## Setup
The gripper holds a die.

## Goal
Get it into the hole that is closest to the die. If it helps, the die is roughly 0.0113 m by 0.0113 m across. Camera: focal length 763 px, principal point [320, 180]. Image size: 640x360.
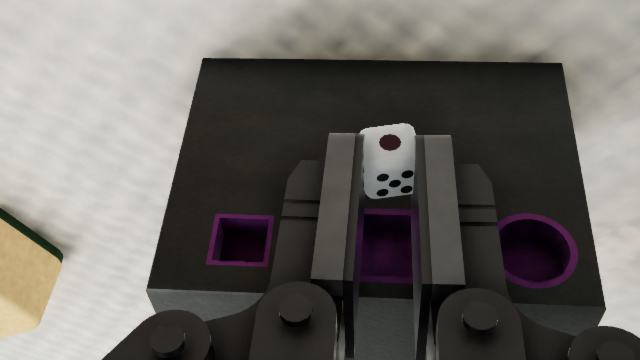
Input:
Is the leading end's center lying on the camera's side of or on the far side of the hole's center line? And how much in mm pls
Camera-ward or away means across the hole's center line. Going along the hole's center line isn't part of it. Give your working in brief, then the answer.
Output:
Leading end at [388, 178], hole at [384, 244]
Gap along the axis ≈ 15.6 mm
Pushed straight in, it lands at [387, 223]
Its miss has a component of 20.8 px away from the camera
Scale that way ≈ 3.86 px/mm
Offset = 20.8 / 3.86 = 5.4 mm
Final answer: 5.4 mm to the far side
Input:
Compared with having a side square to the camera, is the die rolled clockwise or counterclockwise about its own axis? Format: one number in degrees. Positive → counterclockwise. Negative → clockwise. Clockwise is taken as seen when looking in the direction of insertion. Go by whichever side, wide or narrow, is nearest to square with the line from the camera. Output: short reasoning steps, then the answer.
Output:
Across its leading end, its midline runs from [362, 182] to [415, 175]
Square to the camera, that would run from [361, 178] to [416, 179]
So it's rolled about 12° counterclockwise
Final answer: 12
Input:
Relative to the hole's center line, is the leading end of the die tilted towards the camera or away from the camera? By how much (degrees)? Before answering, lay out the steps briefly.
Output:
Leading end at [388, 178]
10 mm back along its center line: [389, 146]
If it were straight, that would be at [390, 146]
The difference has a component of 0.3 px towards the camera
At about 3.97 px/mm, that's 0.3 / 3.97 = 0.1 mm
Its back end leans asin(0.1 / 10) = 1° that way, so its leading end points away from the camera
Final answer: 1° away
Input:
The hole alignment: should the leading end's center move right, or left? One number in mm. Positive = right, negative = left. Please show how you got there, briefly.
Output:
Leading end at [388, 178], hole at [384, 244]
Gap along the axis ≈ 15.6 mm
Pushed straight in, it lands at [387, 223]
Its miss has a component of 2.4 px right
Scale that way ≈ 4.68 px/mm
Offset = 2.4 / 4.68 = 0.5 mm
Final answer: -0.5
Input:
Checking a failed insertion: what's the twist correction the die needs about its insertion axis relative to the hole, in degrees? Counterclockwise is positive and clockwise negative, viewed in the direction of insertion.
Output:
-12°
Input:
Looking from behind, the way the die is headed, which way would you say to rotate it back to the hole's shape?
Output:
Clockwise.
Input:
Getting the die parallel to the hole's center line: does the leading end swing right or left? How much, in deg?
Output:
0°
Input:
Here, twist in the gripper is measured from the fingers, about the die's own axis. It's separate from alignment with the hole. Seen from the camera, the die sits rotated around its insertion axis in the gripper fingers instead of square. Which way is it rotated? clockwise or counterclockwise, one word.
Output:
counterclockwise
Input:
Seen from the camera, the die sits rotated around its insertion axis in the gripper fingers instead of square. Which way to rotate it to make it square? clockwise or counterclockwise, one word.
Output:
clockwise
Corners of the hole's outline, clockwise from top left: [349, 213], [420, 215], [421, 277], [345, 274]
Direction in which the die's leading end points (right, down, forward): [0.05, 0.61, 0.79]
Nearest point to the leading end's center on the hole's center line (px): [385, 200]
